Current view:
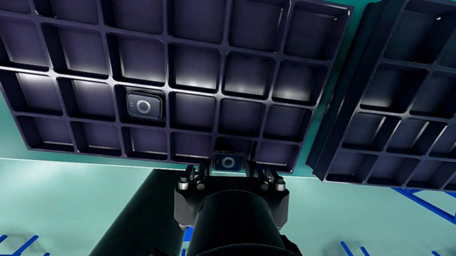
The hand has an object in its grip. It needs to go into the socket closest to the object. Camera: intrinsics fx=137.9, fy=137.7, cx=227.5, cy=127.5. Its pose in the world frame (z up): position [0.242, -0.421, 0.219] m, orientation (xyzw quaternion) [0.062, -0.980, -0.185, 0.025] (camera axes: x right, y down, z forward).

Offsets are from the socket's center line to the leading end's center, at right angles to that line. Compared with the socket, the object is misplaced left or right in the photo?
Left

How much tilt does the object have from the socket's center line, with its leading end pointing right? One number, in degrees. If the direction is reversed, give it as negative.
0

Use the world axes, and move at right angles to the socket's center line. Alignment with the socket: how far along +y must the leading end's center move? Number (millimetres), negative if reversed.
-11

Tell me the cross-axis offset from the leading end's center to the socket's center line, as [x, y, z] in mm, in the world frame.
[-9.9, -11.4, 0.0]

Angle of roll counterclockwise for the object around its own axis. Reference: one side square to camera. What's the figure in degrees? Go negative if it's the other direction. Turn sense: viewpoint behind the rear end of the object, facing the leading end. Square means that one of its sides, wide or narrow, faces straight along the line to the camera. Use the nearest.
-8

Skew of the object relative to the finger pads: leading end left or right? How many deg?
Unclear from this view: somewhere between 10° left and 27° right. I'd look again from closer, or from another side.

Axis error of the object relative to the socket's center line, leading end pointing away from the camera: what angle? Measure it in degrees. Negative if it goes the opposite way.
0

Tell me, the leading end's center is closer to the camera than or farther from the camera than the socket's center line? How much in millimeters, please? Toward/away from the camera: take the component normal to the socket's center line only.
Farther, 9 mm

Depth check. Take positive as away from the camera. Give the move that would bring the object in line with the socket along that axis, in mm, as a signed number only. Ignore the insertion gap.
-9

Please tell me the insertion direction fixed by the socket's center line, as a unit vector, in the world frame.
[0.00, 0.00, -1.00]
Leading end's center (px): (228, 158)
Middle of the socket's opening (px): (234, 153)
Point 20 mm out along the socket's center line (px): (235, 160)
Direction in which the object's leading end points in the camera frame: [-0.02, -0.37, 0.93]

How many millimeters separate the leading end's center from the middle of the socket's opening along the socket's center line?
Hard to tell from this far: about 0 to 17 mm. A closer look would settle it.
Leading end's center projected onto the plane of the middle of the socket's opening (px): (228, 158)
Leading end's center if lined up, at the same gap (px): (234, 153)
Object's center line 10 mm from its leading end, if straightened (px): (228, 162)
